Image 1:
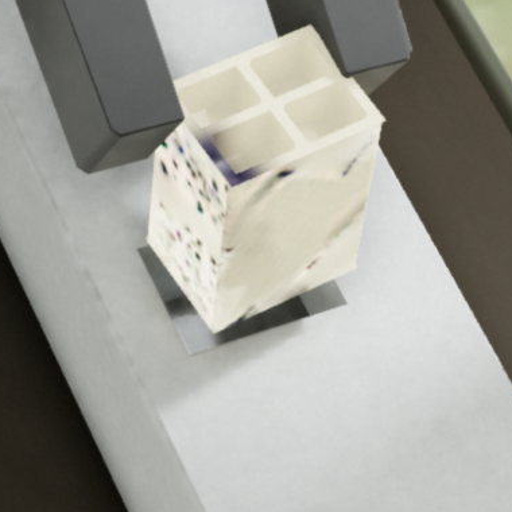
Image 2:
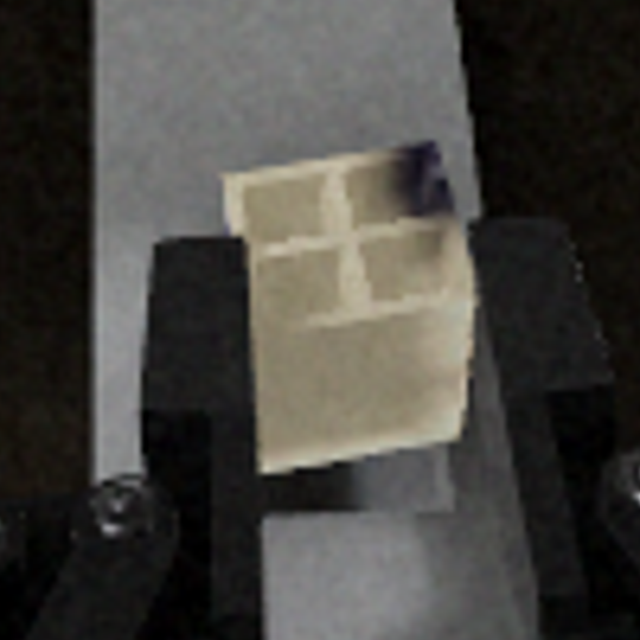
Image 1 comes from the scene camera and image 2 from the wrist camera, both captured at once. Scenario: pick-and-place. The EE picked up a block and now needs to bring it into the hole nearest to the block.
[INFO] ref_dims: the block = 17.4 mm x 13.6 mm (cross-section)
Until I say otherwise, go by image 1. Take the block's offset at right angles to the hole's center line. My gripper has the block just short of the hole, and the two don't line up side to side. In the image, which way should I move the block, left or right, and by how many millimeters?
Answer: Left, 1 mm
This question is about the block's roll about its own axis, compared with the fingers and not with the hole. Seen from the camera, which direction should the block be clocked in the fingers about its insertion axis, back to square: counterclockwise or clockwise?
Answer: clockwise
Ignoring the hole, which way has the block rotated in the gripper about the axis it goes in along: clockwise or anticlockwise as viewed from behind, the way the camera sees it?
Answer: anticlockwise
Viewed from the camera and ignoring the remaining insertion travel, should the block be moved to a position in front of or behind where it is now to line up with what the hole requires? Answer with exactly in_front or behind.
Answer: behind
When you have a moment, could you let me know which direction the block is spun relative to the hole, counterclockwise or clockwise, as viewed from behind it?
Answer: Counterclockwise
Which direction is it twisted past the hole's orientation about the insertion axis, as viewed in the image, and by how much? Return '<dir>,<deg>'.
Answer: counterclockwise,8
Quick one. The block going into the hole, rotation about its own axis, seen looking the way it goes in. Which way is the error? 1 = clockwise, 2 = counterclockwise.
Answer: 2
